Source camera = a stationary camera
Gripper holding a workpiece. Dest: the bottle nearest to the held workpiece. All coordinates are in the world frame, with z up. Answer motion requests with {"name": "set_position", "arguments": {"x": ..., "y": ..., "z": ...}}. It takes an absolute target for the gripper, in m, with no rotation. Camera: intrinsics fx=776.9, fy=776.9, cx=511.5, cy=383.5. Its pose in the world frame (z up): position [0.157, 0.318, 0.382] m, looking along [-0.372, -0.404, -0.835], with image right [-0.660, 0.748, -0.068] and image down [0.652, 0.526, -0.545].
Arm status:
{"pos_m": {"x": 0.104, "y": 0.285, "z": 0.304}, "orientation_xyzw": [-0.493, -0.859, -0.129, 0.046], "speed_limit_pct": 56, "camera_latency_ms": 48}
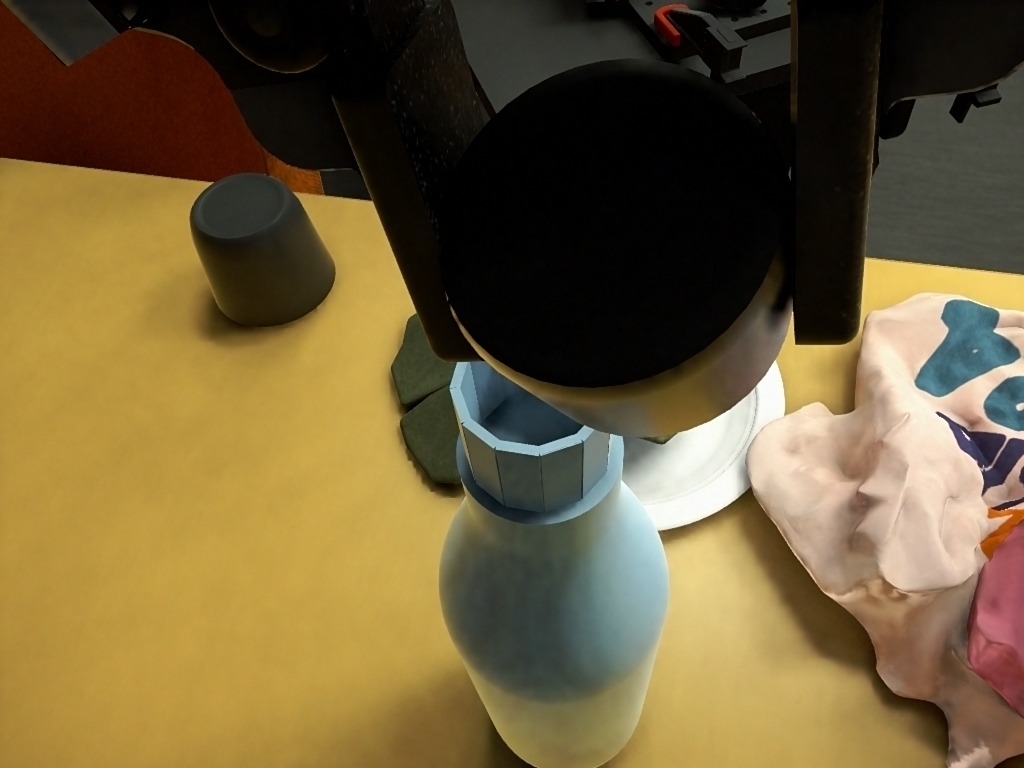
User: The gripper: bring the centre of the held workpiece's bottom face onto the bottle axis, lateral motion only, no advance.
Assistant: {"name": "set_position", "arguments": {"x": 0.103, "y": 0.263, "z": 0.304}}
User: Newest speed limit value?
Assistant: 56%
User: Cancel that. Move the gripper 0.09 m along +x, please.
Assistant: {"name": "set_position", "arguments": {"x": 0.194, "y": 0.285, "z": 0.304}}
